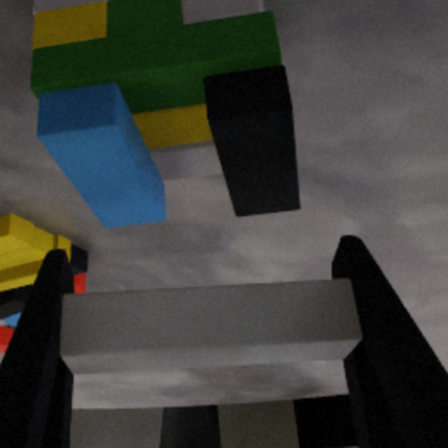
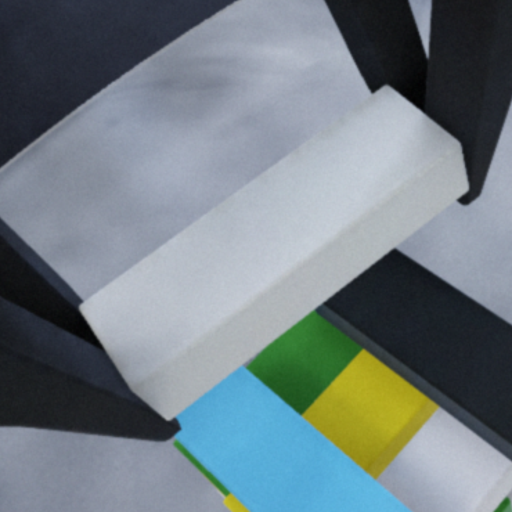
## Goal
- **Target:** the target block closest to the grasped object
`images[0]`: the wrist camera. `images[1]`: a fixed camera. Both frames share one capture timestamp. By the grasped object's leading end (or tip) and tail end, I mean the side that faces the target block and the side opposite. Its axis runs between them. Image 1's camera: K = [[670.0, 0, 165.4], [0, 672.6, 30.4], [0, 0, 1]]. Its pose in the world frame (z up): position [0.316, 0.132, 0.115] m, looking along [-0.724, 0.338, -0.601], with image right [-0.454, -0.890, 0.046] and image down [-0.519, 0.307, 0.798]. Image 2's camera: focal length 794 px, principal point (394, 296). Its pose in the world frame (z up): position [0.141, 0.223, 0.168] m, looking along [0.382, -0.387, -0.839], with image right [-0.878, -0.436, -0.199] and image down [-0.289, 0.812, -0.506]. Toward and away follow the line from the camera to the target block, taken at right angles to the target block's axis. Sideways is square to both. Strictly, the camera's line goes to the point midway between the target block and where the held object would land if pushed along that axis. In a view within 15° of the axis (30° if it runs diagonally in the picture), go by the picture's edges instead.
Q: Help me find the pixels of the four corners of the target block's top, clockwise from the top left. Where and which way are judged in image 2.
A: (361, 347), (429, 399), (360, 476), (294, 418)
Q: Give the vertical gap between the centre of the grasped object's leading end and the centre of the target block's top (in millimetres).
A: 38.2 mm
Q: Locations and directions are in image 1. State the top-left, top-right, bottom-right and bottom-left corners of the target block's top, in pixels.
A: (131, 115), (212, 104), (221, 140), (147, 150)
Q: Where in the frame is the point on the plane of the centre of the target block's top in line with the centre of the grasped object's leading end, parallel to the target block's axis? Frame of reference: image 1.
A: (191, 117)
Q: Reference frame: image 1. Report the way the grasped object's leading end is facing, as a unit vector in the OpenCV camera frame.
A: [-0.05, -0.80, 0.60]
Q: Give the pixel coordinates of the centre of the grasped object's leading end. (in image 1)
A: (205, 298)
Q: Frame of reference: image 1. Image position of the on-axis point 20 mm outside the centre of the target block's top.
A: (183, 214)
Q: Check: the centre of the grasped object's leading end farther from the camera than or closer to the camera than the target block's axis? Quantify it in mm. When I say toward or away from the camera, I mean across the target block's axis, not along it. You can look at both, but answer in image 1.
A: Closer, 4.5 mm
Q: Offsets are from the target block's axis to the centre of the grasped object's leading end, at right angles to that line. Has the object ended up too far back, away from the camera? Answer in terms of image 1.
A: No
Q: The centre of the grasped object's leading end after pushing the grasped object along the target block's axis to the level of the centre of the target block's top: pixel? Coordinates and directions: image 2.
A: (359, 380)
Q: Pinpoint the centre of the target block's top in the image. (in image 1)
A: (178, 128)
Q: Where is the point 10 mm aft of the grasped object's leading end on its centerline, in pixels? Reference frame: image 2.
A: (270, 224)
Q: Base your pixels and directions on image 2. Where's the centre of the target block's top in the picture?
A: (361, 408)
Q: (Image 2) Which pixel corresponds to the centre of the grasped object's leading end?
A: (294, 266)
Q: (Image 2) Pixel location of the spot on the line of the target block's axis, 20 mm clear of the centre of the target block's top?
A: (330, 358)
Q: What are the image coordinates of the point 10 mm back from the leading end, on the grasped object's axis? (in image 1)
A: (210, 357)
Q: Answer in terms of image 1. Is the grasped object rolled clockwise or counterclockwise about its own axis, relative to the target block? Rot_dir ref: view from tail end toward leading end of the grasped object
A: Clockwise
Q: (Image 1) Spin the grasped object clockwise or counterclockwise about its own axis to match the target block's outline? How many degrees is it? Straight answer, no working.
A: Counterclockwise, 9 degrees
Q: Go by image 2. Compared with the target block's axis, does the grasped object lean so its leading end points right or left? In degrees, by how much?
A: 0 degrees
